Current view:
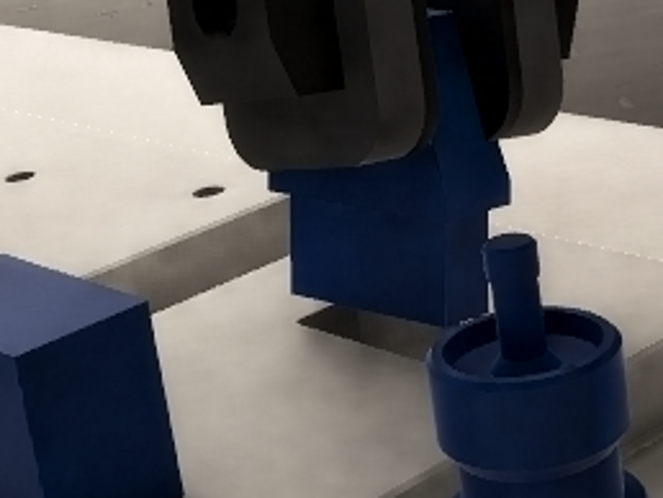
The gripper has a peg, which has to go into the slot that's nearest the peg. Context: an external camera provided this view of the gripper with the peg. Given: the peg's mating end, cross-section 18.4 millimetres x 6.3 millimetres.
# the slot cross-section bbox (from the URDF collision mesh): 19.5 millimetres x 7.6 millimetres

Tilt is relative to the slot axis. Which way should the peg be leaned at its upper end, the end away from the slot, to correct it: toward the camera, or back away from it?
Toward the camera
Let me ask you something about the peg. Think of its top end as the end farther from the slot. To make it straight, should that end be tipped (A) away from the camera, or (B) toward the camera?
B
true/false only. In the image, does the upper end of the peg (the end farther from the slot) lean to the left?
false
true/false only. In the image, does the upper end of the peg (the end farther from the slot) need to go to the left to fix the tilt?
true
